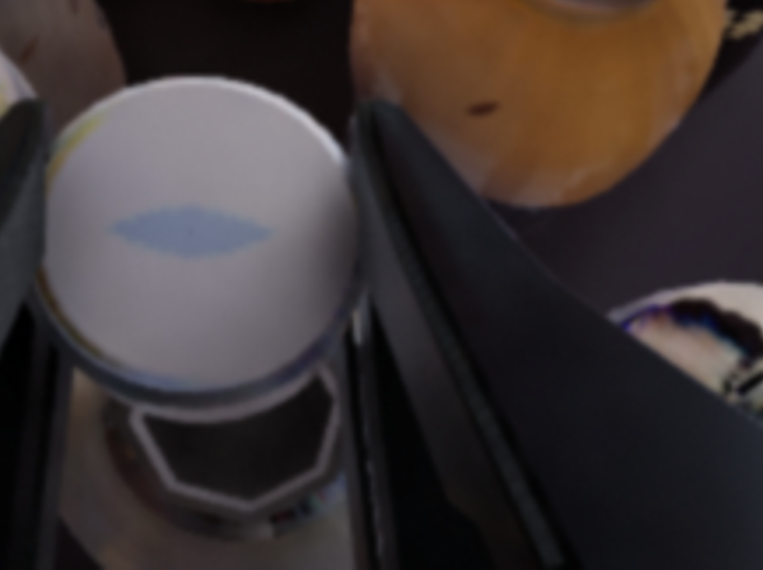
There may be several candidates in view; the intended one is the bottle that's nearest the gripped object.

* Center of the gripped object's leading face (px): (202, 275)
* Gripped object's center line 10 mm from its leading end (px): (196, 253)
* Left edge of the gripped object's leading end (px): (49, 270)
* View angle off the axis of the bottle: 1 degree
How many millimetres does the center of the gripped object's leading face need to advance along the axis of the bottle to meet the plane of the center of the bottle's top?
Can't tell exactly when looking along the axis: roughly 1 to 13 mm. A look from the side would help.
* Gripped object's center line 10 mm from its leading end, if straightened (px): (198, 259)
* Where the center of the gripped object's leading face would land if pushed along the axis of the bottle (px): (205, 286)
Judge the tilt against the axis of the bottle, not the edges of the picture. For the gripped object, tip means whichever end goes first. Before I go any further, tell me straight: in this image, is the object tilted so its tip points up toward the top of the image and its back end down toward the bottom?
No
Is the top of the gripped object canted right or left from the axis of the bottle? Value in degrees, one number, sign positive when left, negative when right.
1
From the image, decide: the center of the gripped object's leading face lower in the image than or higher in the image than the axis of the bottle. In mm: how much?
14 mm higher
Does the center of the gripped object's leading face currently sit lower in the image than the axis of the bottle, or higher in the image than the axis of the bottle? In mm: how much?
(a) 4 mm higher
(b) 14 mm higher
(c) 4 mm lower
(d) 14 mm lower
b
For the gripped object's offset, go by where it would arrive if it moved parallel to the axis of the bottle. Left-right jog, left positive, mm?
-4 mm
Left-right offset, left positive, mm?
4 mm
